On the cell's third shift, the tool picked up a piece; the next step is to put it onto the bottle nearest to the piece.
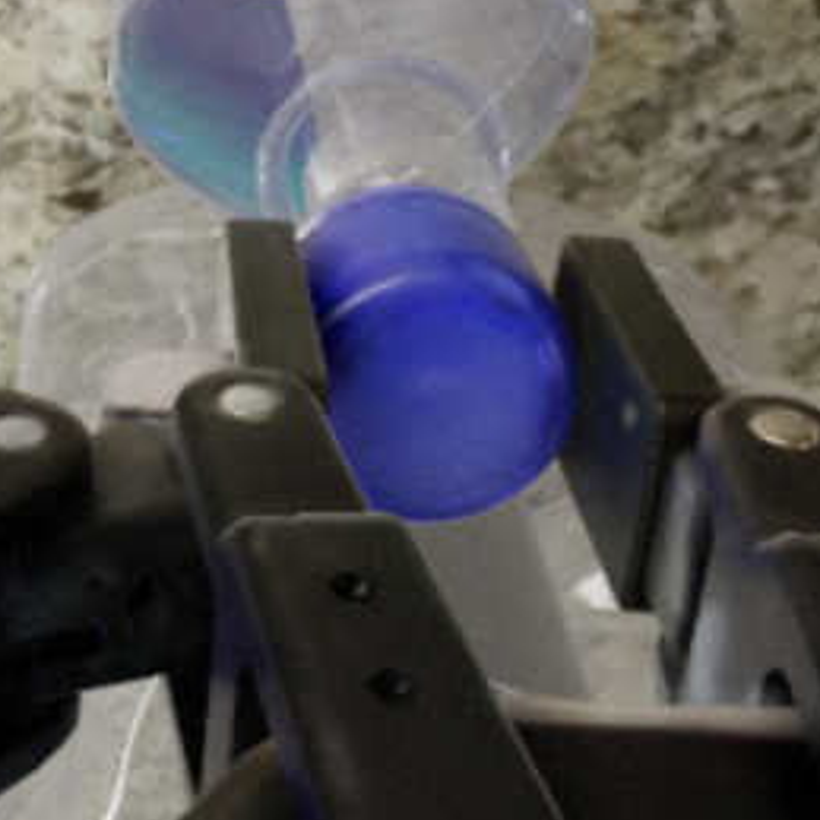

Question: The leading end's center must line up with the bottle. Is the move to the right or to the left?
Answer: right
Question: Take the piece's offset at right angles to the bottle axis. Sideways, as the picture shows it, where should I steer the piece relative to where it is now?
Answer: Further right
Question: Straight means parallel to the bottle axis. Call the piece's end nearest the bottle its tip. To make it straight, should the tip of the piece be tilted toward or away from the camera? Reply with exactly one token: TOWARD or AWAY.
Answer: TOWARD
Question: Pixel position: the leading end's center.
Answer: (399, 312)
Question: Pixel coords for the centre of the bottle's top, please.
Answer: (408, 247)
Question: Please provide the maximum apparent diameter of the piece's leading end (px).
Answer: 275 px
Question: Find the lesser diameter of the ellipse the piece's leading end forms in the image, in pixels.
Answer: 250 px
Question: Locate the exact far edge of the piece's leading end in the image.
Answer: (436, 429)
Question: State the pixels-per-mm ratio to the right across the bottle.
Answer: 8.5
